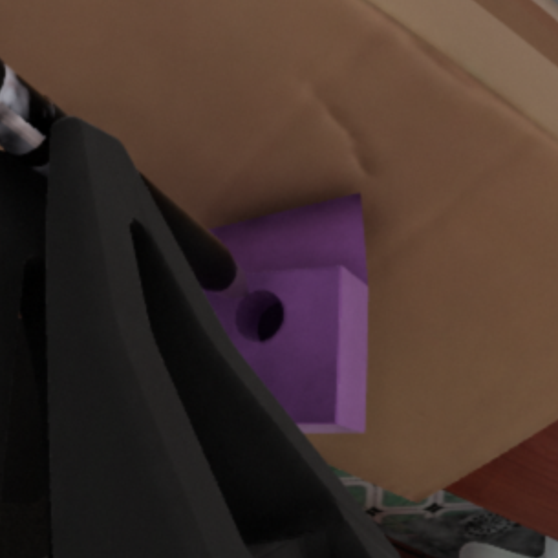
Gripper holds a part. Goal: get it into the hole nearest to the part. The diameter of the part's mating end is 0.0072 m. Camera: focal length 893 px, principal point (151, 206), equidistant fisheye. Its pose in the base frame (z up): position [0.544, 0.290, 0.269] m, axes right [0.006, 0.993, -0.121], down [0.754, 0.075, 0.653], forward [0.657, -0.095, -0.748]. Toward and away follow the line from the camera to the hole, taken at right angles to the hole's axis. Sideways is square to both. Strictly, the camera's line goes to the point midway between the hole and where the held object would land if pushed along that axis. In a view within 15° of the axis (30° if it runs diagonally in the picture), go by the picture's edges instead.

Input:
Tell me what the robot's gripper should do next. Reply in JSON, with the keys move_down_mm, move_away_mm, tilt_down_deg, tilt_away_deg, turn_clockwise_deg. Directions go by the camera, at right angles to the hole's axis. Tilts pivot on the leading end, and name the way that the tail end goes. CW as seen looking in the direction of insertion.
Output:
{"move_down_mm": 2.6, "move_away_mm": -4.2, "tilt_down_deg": 4, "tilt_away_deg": -1, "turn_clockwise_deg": 0}
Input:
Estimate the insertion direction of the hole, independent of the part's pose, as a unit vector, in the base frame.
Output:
[0.77, 0.45, -0.46]
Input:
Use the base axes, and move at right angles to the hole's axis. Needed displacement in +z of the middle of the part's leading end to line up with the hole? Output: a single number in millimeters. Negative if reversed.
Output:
4.2
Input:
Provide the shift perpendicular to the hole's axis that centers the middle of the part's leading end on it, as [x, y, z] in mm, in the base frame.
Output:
[1.1, 2.3, 4.2]
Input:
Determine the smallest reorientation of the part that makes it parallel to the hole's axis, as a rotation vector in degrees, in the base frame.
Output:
[-1, 4, 2]
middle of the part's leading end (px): (248, 295)
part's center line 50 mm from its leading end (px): (125, 201)
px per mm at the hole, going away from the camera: 4.4
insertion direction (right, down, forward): [0.50, 0.31, 0.81]
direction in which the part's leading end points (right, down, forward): [0.48, 0.38, 0.79]
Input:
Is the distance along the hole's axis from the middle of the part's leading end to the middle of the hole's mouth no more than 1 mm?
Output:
yes
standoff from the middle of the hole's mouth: 0.2 mm
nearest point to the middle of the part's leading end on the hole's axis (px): (258, 315)
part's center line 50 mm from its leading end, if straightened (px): (117, 223)
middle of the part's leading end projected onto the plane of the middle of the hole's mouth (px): (249, 296)
